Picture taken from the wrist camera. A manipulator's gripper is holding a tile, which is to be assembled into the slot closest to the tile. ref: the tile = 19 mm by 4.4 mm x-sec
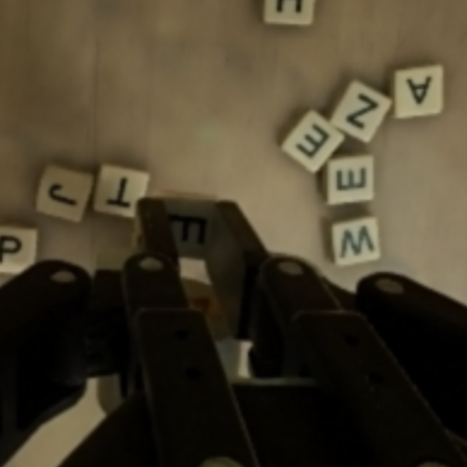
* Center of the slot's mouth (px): [171, 305]
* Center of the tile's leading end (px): [181, 255]
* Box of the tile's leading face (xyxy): [148, 249, 214, 262]
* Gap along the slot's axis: 1.4 cm
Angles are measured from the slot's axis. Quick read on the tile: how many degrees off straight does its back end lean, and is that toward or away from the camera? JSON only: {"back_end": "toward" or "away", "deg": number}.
{"back_end": "toward", "deg": 4}
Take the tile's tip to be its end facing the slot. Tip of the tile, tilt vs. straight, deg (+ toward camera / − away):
-4°
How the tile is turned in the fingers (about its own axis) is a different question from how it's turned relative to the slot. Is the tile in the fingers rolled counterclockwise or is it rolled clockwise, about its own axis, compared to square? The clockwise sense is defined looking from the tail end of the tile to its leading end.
Clockwise
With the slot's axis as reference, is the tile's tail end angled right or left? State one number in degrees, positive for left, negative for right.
-1
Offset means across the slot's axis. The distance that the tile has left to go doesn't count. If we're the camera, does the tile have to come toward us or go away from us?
toward us
